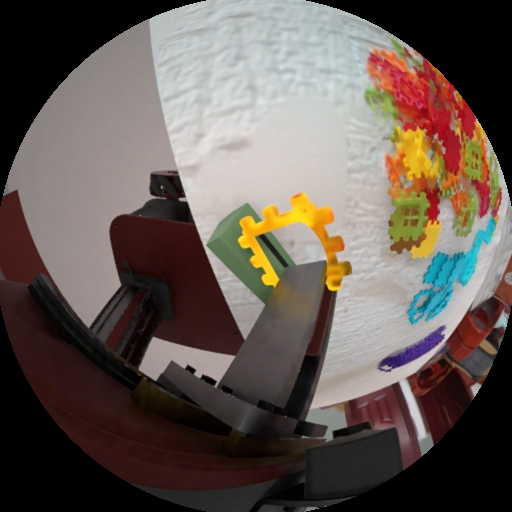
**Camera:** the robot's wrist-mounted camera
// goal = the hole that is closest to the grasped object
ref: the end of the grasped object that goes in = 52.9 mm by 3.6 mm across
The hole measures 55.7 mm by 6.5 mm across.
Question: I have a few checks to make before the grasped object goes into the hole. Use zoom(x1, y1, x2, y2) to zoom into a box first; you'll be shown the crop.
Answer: zoom(120, 150, 420, 450)
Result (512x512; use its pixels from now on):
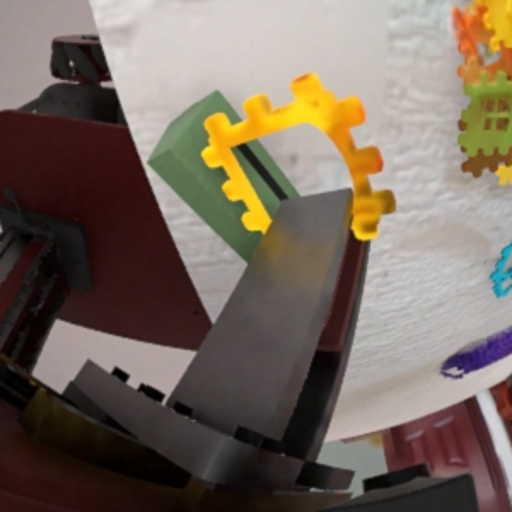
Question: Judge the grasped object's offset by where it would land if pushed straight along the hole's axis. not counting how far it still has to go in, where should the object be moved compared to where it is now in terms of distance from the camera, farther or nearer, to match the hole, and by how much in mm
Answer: farther, 37.6 mm
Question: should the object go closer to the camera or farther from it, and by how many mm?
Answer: farther from the camera, 37.6 mm
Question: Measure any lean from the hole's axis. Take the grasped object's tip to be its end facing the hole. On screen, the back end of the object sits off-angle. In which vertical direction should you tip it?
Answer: Up
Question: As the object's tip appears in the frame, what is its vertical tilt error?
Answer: Tip tilted up
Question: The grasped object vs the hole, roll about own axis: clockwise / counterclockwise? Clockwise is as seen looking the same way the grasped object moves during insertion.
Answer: clockwise
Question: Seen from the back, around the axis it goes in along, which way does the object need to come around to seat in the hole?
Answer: Counterclockwise
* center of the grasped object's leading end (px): [226, 192]
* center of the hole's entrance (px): [260, 168]
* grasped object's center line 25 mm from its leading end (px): [288, 178]
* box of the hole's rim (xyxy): [222, 119, 291, 209]
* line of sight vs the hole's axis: 56°
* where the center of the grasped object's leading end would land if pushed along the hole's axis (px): [209, 197]
